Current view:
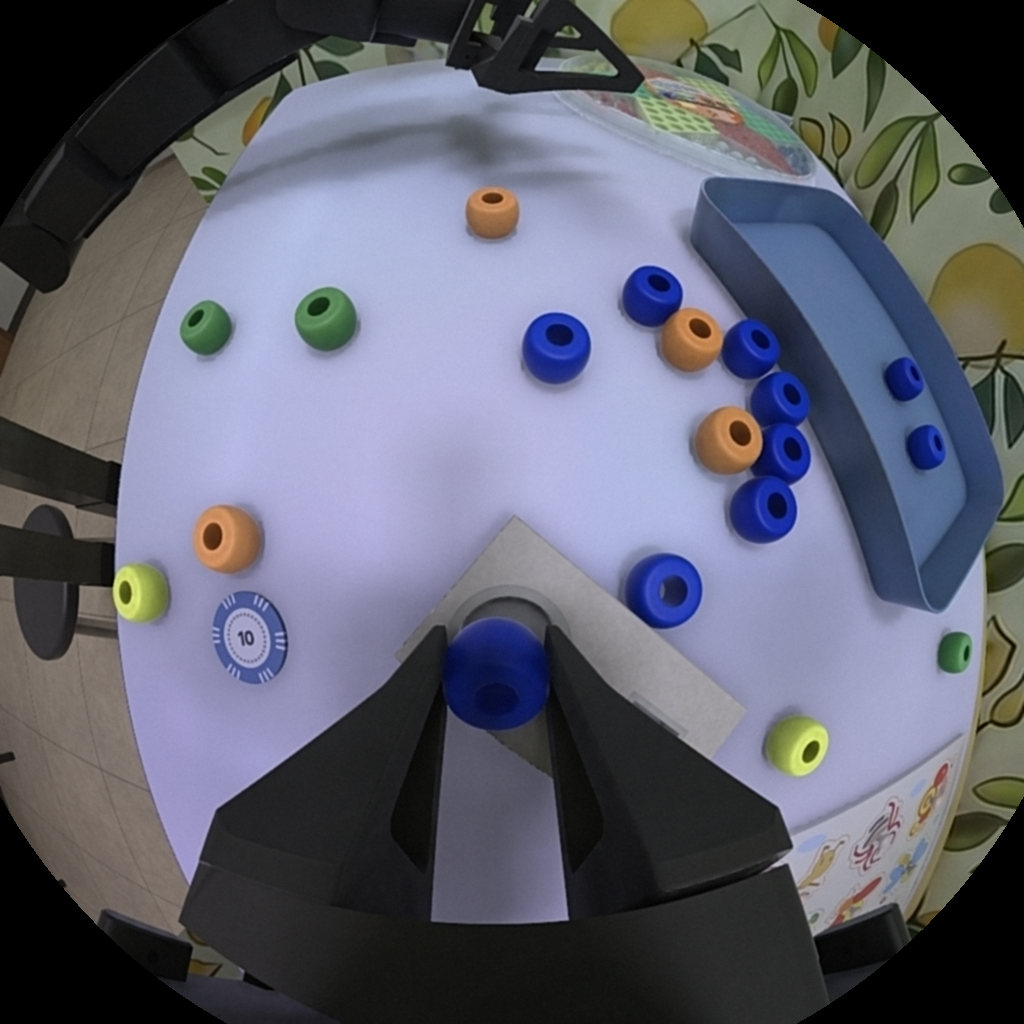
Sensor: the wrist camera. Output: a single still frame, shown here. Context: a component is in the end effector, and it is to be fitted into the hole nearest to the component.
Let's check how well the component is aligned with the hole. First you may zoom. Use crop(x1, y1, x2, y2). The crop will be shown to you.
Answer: crop(390, 520, 610, 740)
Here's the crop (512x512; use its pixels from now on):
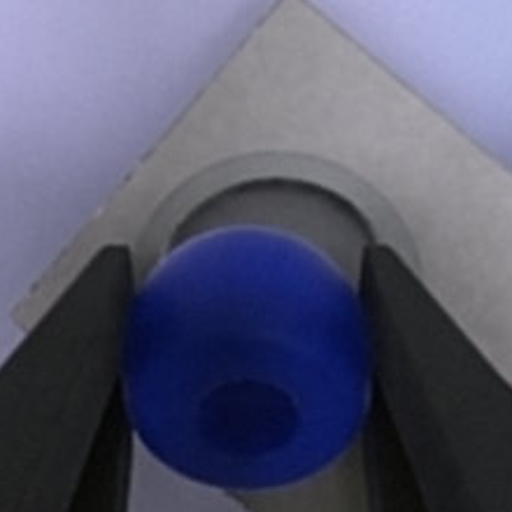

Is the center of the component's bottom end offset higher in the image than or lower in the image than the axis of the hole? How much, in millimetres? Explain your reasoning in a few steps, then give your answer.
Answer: Leading end at (246, 306), hole at (276, 298)
Gap along the axis ≈ 12.4 mm
Pushed straight in, it lands at (247, 291)
Its miss has a component of 7.6 px up in the image
Scale that way ≈ 7.17 px/mm
Offset = 7.6 / 7.17 = 1.1 mm
Answer: 1.1 mm higher

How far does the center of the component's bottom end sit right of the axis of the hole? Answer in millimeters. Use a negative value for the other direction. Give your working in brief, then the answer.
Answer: Leading end at (246, 306), hole at (276, 298)
Gap along the axis ≈ 12.4 mm
Pushed straight in, it lands at (247, 291)
Its miss has a component of 28.9 px left
Scale that way ≈ 7.39 px/mm
Offset = 28.9 / 7.39 = 3.9 mm
Answer: -3.9

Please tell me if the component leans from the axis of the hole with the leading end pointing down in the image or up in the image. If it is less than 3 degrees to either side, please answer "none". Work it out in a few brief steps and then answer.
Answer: Leading end at (246, 306)
20 mm back along its center line: (247, 412)
If it were straight, that would be at (246, 339)
The difference has a component of 77.3 px down in the image
At about 9.17 px/mm, that's 77.3 / 9.17 = 8.4 mm
Its back end leans asin(8.4 / 20) = 25° that way, so its leading end points up in the image
Answer: Up
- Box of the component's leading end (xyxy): [146, 220, 347, 382]
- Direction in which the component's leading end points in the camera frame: [-0.04, -0.26, 0.97]
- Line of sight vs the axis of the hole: 10 degrees
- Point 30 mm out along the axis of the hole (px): (283, 344)
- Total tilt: 25 degrees
